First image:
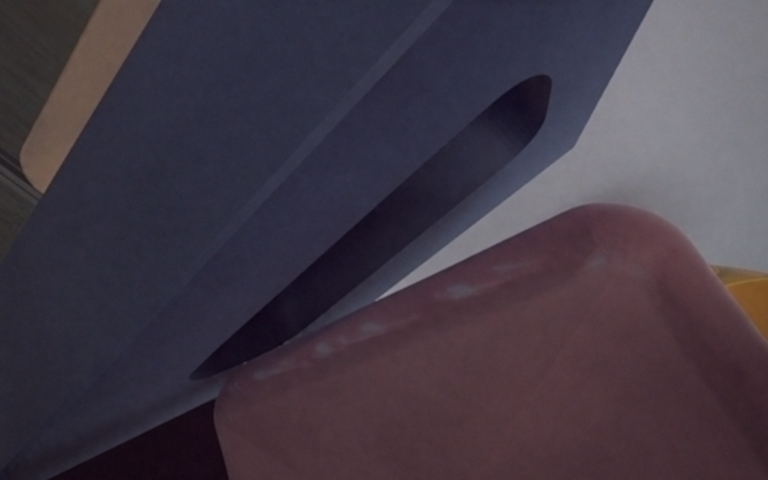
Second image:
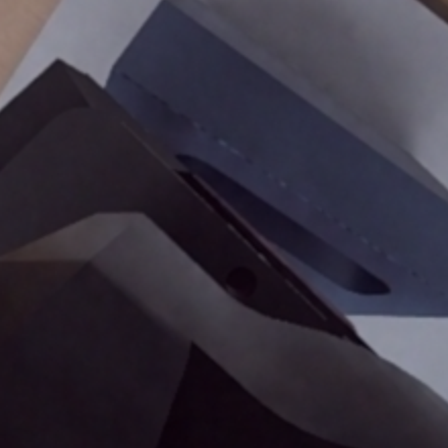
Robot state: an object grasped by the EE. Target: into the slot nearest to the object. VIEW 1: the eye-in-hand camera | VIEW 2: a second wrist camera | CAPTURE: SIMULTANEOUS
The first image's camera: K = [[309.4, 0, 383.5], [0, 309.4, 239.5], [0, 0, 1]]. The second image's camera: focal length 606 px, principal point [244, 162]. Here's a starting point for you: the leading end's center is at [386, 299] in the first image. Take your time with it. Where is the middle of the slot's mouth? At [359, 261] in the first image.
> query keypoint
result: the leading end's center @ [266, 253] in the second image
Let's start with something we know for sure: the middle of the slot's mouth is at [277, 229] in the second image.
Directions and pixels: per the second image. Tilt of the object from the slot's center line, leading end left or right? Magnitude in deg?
9 degrees right
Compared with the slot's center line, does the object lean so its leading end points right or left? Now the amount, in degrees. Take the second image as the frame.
9 degrees right
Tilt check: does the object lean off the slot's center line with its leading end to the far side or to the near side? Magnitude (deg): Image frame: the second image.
8 degrees to the far side
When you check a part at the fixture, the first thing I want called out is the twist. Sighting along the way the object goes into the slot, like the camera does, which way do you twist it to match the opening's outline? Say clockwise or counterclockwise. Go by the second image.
clockwise
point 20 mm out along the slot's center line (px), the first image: [423, 358]
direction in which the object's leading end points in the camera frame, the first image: [-0.37, -0.89, 0.28]
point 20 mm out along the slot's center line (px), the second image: [247, 286]
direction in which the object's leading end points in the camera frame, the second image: [0.59, -0.66, 0.46]
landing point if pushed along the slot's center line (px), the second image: [278, 229]
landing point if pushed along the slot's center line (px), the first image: [360, 260]
